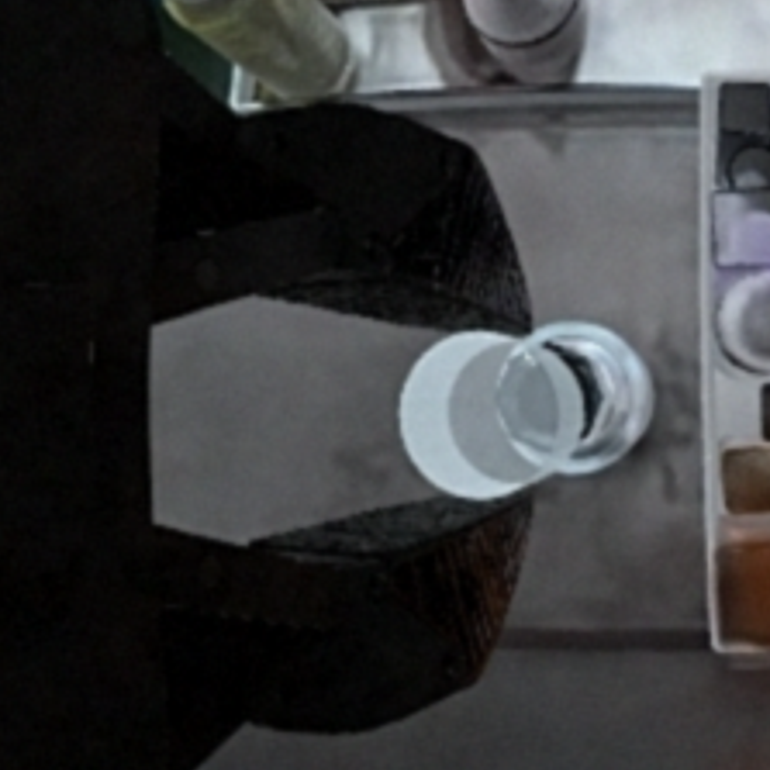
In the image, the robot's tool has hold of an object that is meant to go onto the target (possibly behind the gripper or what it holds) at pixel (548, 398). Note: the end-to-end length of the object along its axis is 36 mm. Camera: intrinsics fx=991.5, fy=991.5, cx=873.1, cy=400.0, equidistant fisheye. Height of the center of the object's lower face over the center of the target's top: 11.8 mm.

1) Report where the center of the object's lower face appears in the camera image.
(515, 412)

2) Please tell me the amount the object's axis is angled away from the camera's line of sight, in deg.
12

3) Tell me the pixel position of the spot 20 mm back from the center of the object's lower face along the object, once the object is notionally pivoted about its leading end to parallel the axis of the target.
(496, 414)

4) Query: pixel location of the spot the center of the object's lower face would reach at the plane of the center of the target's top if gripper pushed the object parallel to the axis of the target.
(524, 411)

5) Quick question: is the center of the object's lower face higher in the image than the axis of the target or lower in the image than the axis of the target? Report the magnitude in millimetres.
3.1 mm lower

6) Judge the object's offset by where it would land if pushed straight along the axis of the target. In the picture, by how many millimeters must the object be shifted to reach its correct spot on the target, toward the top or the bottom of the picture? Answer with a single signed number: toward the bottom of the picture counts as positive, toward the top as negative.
-3.1 mm

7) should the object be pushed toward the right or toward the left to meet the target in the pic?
toward the right
